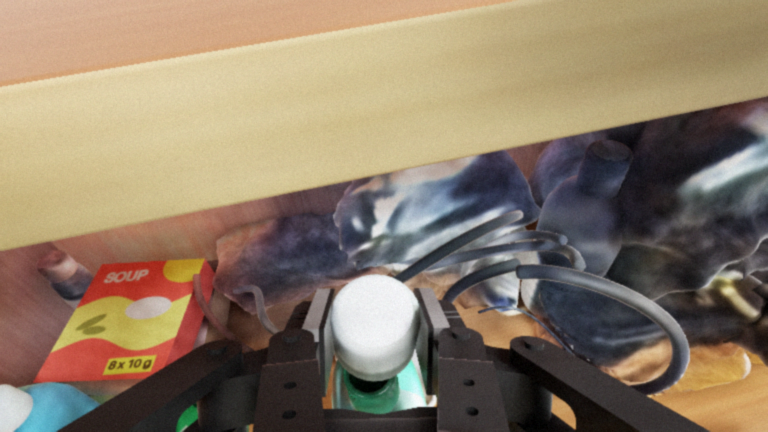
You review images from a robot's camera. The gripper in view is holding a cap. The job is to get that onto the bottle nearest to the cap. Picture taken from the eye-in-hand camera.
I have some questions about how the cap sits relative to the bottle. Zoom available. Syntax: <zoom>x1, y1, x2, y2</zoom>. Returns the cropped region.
<zoom>320, 260, 470, 410</zoom>
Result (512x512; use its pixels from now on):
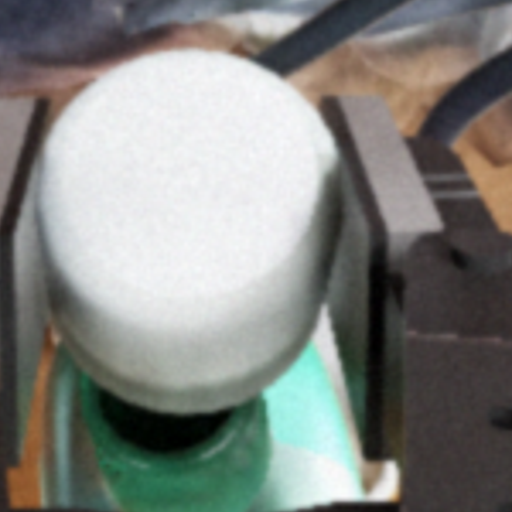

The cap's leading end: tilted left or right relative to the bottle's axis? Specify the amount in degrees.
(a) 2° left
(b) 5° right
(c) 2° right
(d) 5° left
d

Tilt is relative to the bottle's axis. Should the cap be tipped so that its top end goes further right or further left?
left

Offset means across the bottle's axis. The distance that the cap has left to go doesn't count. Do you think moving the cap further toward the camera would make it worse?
No

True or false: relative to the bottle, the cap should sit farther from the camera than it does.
False

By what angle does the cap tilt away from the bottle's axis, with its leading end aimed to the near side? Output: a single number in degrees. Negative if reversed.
-7
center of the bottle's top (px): (168, 377)
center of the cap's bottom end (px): (186, 270)
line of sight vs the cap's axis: 23°

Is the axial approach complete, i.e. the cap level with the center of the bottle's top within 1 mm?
no
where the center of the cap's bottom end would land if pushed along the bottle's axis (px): (205, 360)
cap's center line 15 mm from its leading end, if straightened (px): (172, 199)
